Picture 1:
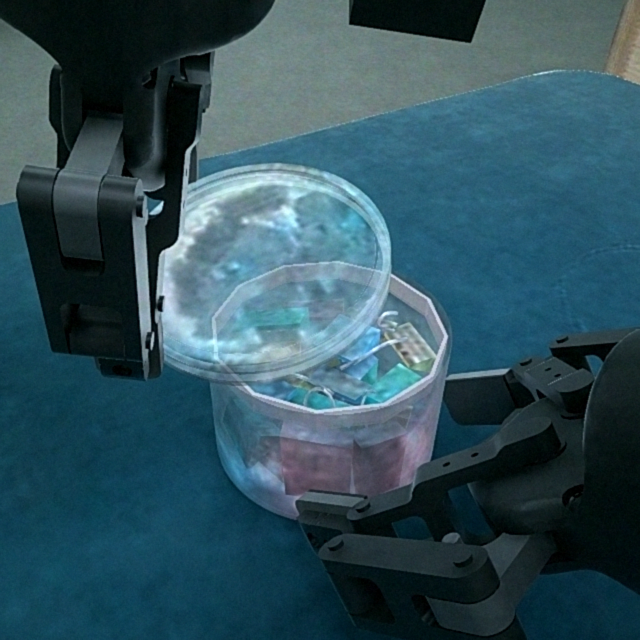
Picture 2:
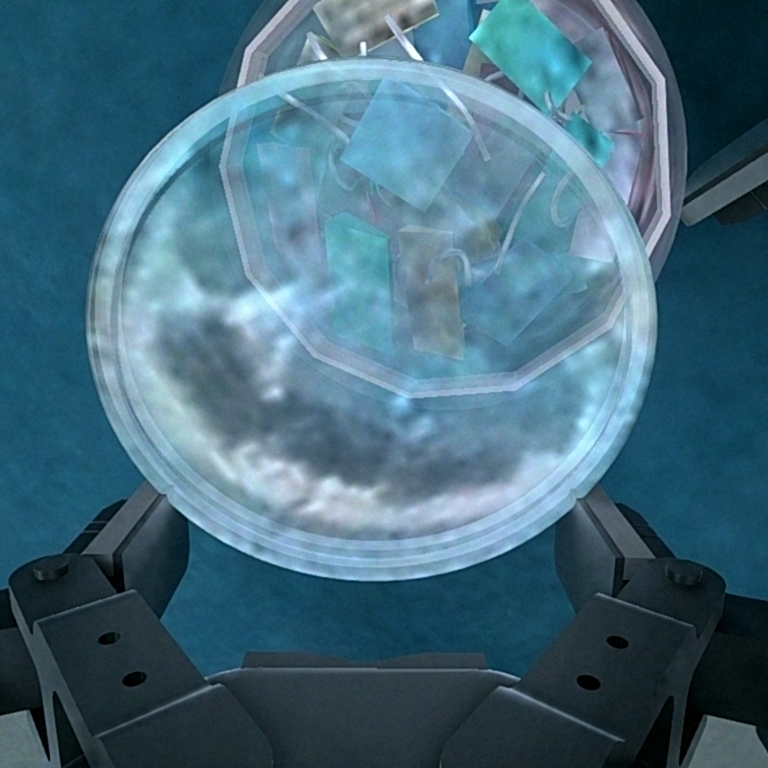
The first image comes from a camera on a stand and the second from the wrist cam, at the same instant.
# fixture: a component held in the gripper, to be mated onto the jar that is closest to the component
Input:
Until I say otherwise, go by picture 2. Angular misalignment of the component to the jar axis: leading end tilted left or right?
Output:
left
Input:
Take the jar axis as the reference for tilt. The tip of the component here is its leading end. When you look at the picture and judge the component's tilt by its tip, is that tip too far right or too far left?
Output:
The tip is too far left.
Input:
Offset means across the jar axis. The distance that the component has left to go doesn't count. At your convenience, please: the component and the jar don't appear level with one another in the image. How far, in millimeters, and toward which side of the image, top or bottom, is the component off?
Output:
Toward the bottom, 27.3 mm
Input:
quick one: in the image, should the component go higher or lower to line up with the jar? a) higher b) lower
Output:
a
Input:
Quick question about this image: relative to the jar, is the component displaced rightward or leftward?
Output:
It's displaced leftward.
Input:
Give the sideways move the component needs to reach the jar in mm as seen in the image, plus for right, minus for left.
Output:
+7.0 mm
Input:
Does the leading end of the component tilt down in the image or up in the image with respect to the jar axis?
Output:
up
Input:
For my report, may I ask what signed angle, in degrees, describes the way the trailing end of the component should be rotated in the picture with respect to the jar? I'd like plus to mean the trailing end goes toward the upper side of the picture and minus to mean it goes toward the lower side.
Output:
+6°
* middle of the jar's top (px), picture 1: (328, 327)
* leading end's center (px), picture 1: (259, 273)
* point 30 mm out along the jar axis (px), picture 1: (330, 264)
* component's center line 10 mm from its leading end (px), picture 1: (255, 256)
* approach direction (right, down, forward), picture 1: [-0.02, 0.78, 0.63]
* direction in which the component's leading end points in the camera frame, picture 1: [0.10, 0.61, 0.79]
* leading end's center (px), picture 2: (372, 342)
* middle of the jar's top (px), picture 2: (430, 189)
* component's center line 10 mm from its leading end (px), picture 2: (371, 365)
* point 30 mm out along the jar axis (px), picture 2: (396, 207)
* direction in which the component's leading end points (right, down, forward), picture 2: [0.01, -0.47, 0.88]
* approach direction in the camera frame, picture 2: [0.25, -0.36, 0.90]
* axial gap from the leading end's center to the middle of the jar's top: 19.9 mm
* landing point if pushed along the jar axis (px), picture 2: (395, 315)
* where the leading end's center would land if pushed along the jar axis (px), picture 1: (261, 314)
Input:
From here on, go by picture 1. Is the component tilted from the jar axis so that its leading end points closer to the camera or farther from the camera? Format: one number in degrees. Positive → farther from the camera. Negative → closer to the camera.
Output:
13
